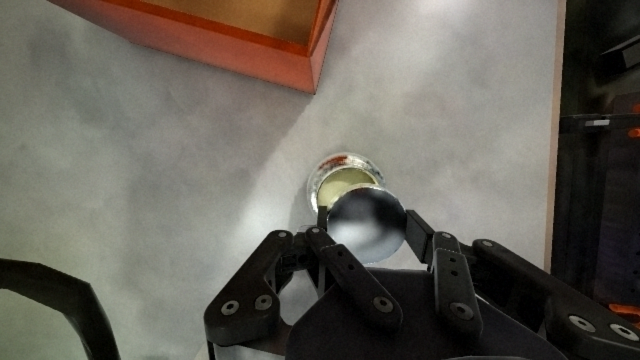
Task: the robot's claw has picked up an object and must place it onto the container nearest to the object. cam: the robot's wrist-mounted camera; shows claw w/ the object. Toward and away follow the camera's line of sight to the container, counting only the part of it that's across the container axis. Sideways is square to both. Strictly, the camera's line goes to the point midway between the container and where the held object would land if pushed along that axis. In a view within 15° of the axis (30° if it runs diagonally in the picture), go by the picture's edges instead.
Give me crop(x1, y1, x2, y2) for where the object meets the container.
crop(280, 130, 430, 280)
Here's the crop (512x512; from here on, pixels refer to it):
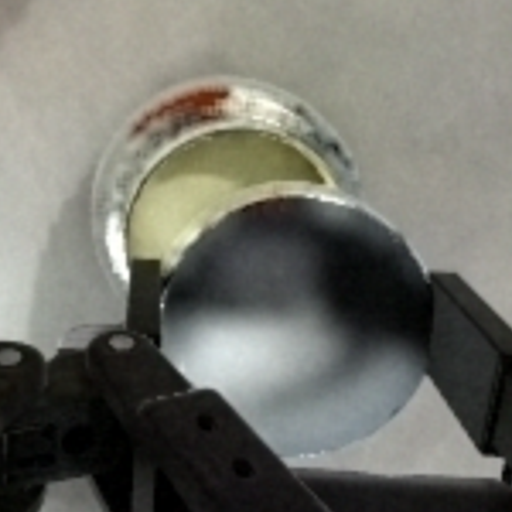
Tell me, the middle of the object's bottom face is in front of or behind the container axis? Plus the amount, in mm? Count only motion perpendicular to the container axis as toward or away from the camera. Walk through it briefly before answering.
Leading end at [285, 309], container at [239, 242]
Gap along the axis ≈ 11.4 mm
Pushed straight on, it lands at [276, 292]
Its miss has a component of 61.4 px away from the viewer
Scale that way ≈ 3.76 px/mm
Offset = 61.4 / 3.76 = 16.3 mm
Final answer: 16.3 mm behind
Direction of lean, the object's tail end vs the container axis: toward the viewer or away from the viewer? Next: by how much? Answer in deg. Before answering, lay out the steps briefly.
Leading end at [285, 309]
10 mm back along its center line: [292, 325]
If it were straight, that would be at [293, 325]
The difference has a component of 0.1 px away from the viewer
At about 4.17 px/mm, that's 0.1 / 4.17 = 0.0 mm
Its tail end leans asin(0.0 / 10) = 0° that way
Final answer: 0°
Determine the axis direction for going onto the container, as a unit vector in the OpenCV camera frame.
[0.01, -0.17, 0.99]
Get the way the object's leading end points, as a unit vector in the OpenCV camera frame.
[0.03, -0.18, 0.98]
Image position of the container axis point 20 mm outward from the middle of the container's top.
[250, 266]
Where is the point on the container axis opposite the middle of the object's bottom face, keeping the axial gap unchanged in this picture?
[245, 255]
